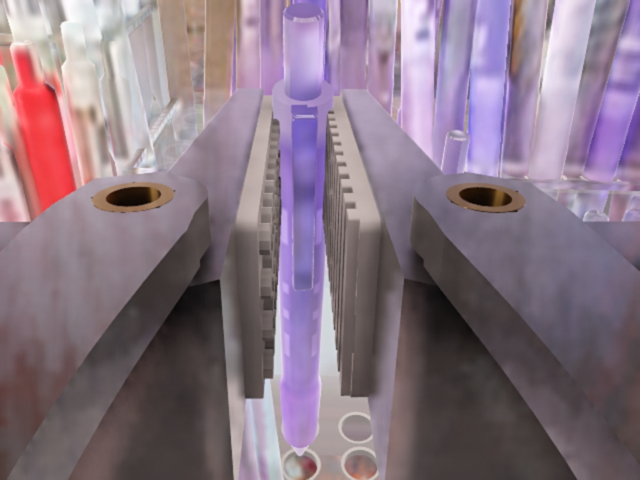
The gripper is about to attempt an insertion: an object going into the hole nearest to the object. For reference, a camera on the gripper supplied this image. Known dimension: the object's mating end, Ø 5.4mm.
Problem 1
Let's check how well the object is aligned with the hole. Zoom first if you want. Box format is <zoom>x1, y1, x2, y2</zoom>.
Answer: <zoom>250, 350, 380, 480</zoom>
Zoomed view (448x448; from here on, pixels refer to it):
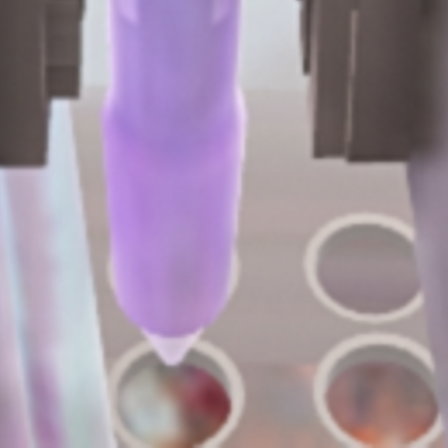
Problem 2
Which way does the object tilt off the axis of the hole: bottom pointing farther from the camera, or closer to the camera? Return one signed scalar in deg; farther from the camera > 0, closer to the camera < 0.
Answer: +11
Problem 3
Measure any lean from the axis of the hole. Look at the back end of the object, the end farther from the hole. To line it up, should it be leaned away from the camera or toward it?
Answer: Away
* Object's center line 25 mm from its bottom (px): (173, 231)
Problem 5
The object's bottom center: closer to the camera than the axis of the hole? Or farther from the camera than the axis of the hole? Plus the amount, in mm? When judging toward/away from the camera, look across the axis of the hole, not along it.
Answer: 3.1 mm closer
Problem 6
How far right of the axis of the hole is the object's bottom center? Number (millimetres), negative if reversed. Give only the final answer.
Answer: -0.2
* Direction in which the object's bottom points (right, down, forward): [-0.03, 0.70, 0.71]
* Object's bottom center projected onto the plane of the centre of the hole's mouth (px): (171, 424)
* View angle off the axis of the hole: 34 degrees
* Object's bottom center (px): (171, 359)
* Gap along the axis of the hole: 10.2 mm
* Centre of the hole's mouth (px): (174, 395)
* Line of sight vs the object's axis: 24 degrees
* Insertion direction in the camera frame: [-0.02, 0.83, 0.56]
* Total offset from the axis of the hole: 3.1 mm
